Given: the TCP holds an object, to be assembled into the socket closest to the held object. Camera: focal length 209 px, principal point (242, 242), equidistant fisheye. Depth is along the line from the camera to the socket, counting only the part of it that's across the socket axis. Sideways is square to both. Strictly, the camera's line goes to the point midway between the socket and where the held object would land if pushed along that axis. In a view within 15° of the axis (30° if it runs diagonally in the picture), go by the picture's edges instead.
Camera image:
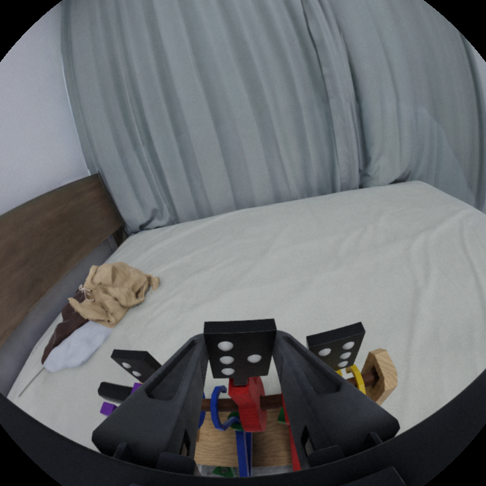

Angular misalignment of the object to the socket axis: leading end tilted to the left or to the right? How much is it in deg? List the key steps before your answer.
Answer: Leading end at (240, 383)
50 mm back along its center line: (240, 336)
If it were straight, that would be at (212, 337)
The difference has a component of 24.2 px to the right
At about 2.25 px/mm, that's 24.2 / 2.25 = 10.8 mm
Its top leans asin(10.8 / 50) = 12° that way, so its leading end points to the left
Final answer: 12 degrees left
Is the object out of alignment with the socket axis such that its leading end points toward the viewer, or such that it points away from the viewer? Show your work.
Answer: Leading end at (240, 383)
50 mm back along its center line: (240, 336)
If it were straight, that would be at (212, 337)
The difference has a component of 10.3 px toward the viewer
At about 1.69 px/mm, that's 10.3 / 1.69 = 6.1 mm
Its top leans asin(6.1 / 50) = 7° that way, so its leading end points away from the viewer
Final answer: Away
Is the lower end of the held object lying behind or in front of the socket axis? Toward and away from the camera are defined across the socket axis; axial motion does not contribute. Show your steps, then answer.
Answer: Leading end at (240, 383), socket at (238, 382)
Gap along the axis ≈ 11.6 mm
Pushed straight in, it lands at (244, 389)
Its miss has a component of 9.5 px toward the viewer
Scale that way ≈ 1.27 px/mm
Offset = 9.5 / 1.27 = 7.5 mm
Final answer: In front
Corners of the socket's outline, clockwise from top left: (231, 378), (246, 377), (245, 386), (231, 387)
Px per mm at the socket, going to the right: 1.5
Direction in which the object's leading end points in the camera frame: [-0.01, 0.89, 0.45]
